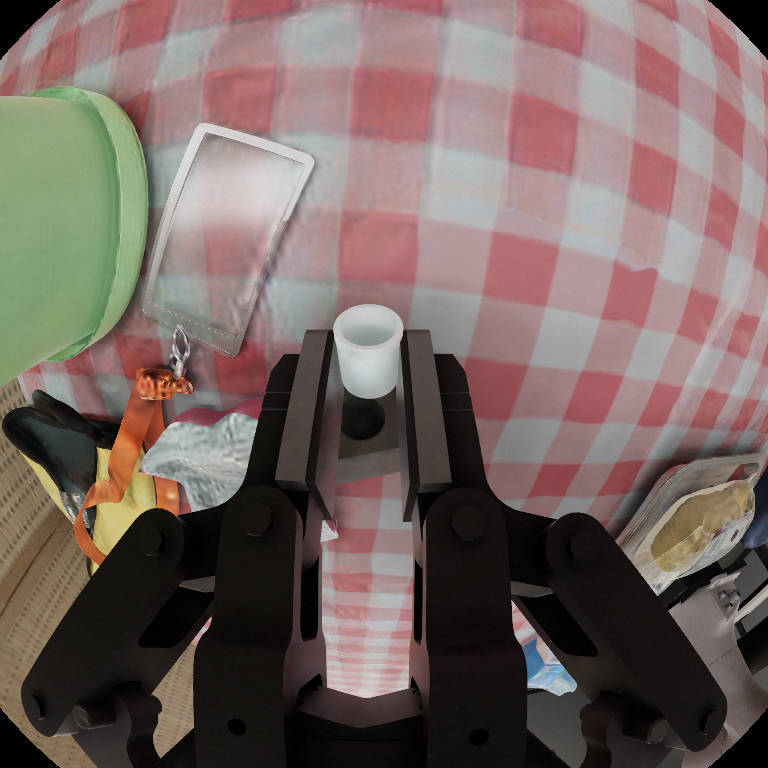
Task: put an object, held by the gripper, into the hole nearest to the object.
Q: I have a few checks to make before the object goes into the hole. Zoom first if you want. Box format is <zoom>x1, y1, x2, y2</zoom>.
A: <zoom>280, 290, 500, 510</zoom>
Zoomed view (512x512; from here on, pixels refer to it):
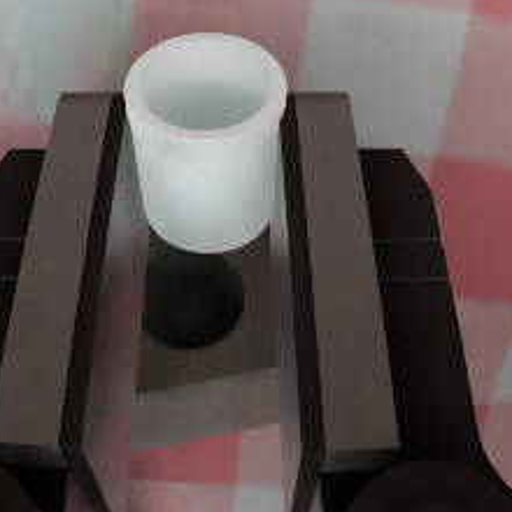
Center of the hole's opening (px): (188, 296)
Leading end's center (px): (209, 204)
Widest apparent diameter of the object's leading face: 131 px
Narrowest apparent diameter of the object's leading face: 102 px
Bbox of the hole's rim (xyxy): [132, 247, 245, 349]
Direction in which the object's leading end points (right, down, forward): [-0.01, 0.61, 0.79]
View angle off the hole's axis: 25 degrees
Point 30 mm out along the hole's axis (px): (172, 174)
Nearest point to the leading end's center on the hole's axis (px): (173, 188)
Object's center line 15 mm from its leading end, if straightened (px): (203, 117)
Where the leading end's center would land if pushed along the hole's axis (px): (216, 309)

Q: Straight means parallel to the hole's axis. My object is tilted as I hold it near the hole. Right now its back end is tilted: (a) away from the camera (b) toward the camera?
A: a

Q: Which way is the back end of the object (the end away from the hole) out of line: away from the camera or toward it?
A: Away from the camera

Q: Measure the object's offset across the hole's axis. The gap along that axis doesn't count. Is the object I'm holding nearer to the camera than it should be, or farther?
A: It's nearer than it should be.

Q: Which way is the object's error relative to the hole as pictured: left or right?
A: Right
